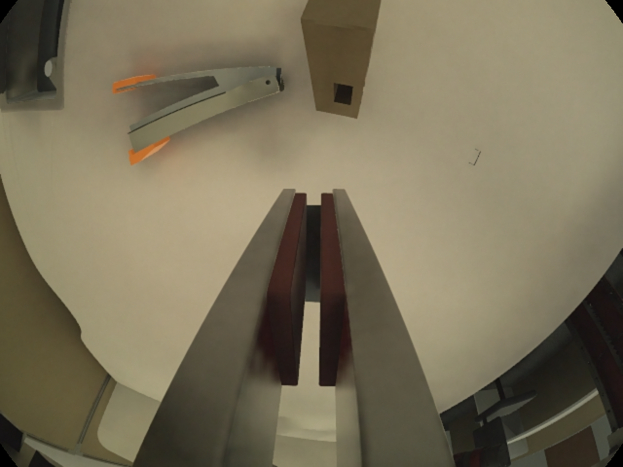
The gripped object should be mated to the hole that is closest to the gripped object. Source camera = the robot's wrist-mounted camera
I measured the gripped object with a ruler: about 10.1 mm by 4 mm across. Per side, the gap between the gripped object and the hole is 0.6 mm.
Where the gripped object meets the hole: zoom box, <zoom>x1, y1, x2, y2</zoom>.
<zoom>130, 30, 440, 340</zoom>
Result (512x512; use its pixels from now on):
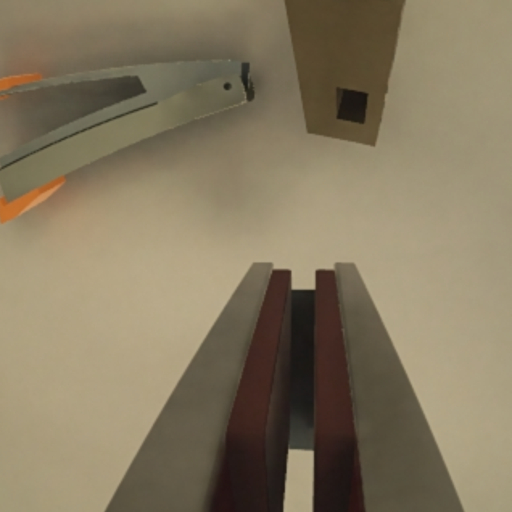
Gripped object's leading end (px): (307,290)
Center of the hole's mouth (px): (351,106)
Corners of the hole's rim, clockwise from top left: (336,87), (368,93), (364,124), (336,118)
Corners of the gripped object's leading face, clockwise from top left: (289,289), (315,289), (322,292), (300,292)
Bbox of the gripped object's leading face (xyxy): [289, 289, 322, 292]
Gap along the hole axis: 32.7 mm
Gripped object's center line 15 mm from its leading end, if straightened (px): (286,377)
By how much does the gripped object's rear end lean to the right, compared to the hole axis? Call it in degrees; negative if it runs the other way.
+13
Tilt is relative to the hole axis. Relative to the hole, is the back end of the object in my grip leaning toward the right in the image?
Yes
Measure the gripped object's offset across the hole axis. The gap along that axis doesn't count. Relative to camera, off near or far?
Far
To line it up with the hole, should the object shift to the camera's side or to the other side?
the camera's side
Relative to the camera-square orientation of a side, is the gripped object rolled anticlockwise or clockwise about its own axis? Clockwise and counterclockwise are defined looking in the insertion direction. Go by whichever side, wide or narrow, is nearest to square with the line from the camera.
Anticlockwise
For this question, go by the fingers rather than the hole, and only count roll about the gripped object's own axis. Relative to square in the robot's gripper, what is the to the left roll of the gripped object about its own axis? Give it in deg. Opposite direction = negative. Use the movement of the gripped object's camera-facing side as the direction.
+7
